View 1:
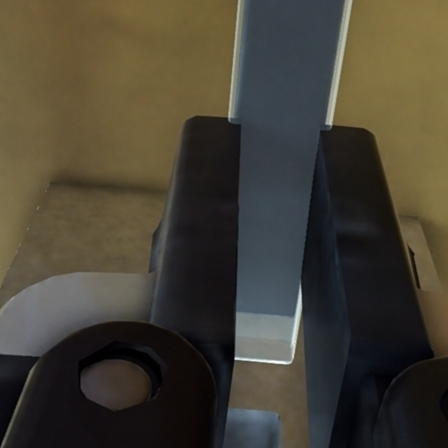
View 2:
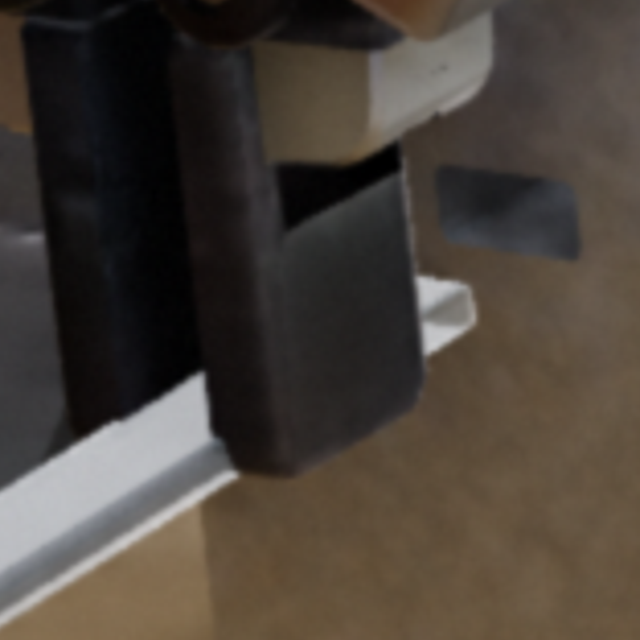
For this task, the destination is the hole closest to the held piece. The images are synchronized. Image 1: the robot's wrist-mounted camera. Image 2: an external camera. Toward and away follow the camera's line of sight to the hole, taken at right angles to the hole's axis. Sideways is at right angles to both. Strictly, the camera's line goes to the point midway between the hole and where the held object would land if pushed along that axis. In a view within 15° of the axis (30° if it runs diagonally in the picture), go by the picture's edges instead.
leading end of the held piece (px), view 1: (250, 352)
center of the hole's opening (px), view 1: (228, 428)
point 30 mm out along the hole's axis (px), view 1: (250, 259)
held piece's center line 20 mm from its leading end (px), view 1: (265, 233)
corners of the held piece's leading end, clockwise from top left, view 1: (209, 338), (292, 346), (293, 367), (207, 359)
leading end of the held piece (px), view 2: (420, 295)
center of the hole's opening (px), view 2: (507, 212)
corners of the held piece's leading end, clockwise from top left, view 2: (362, 264), (474, 282), (478, 326), (367, 308)
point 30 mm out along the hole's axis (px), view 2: (301, 332)
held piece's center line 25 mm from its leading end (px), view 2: (248, 403)
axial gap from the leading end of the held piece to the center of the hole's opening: 11 mm
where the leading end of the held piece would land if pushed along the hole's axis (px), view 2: (493, 252)
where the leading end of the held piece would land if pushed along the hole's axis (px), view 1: (242, 407)

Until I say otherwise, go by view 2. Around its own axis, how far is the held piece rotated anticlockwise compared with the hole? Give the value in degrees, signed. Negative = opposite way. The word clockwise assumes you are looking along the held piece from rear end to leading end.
-0.7

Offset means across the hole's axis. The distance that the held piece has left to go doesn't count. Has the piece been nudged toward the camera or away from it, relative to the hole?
Away from it

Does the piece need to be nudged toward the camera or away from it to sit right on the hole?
Toward it

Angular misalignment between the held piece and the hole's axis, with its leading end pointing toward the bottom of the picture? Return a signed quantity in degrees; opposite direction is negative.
-1.1

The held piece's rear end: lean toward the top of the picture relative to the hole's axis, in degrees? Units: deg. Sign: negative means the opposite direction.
-1.1

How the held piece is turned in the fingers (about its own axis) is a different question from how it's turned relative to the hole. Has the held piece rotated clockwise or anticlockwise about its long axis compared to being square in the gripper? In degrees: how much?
0.7° clockwise

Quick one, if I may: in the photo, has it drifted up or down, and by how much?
Down, 2 mm

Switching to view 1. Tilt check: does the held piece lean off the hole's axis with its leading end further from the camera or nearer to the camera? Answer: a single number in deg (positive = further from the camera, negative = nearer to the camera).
-0.8
